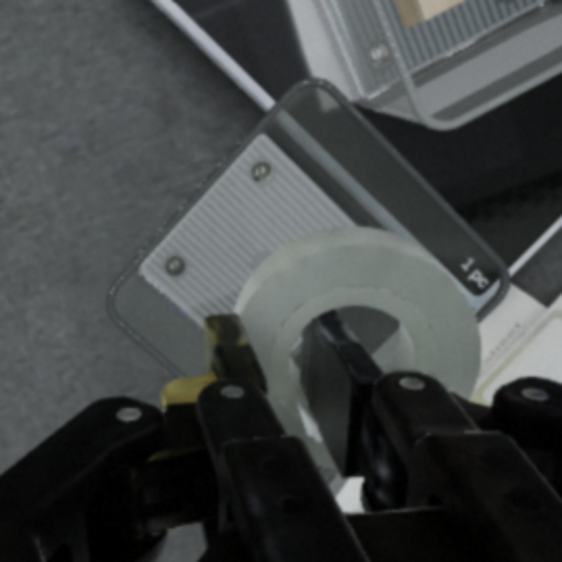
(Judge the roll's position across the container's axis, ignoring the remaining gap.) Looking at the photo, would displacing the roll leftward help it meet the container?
No
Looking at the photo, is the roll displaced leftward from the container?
Yes
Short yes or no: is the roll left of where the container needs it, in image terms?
Yes
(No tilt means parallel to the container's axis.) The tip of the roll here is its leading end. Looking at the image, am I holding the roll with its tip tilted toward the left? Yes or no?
No
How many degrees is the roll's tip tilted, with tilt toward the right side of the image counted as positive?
11°
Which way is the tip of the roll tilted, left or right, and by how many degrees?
Right, 11 degrees
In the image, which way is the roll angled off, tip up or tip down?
Tip up
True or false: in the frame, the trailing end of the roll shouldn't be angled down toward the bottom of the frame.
True
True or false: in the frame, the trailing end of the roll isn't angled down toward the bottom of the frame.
False
